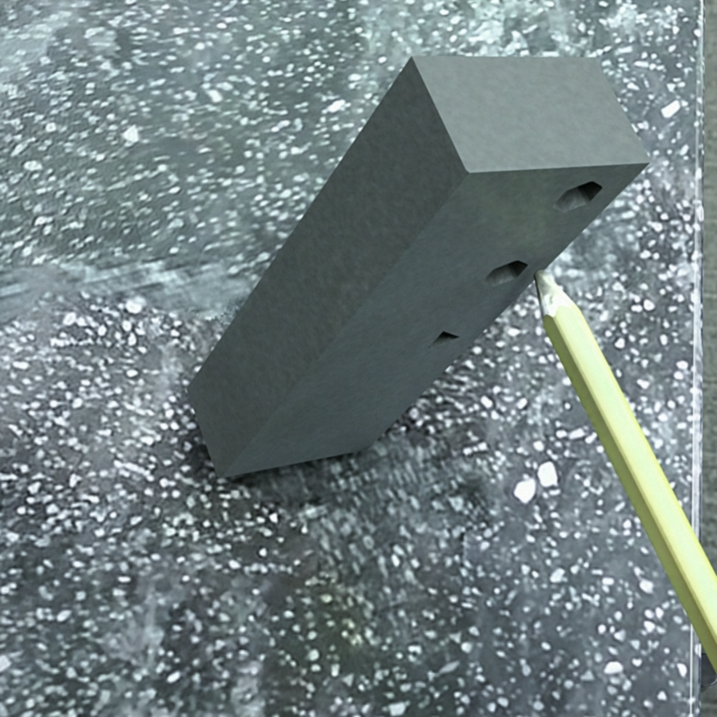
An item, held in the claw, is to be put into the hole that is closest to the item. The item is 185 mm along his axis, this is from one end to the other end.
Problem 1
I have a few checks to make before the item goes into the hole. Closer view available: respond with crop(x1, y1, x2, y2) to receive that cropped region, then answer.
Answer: crop(440, 200, 660, 420)
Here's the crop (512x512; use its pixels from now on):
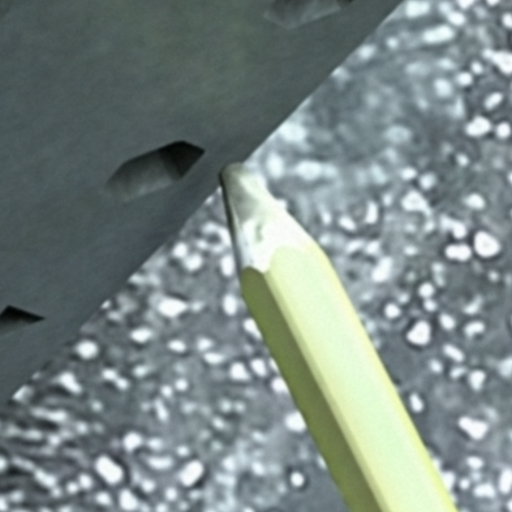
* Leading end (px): (228, 166)
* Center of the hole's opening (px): (151, 171)
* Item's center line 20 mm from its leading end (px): (325, 358)
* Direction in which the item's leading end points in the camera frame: [-0.37, -0.86, 0.35]
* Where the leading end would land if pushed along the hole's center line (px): (217, 143)
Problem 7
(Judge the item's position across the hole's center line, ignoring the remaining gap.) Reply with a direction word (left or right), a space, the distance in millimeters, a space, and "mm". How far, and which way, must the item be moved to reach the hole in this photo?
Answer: left 6.3 mm
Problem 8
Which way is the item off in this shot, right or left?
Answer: It's off to the right.
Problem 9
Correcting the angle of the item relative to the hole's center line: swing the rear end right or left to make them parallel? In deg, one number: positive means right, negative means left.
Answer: -1
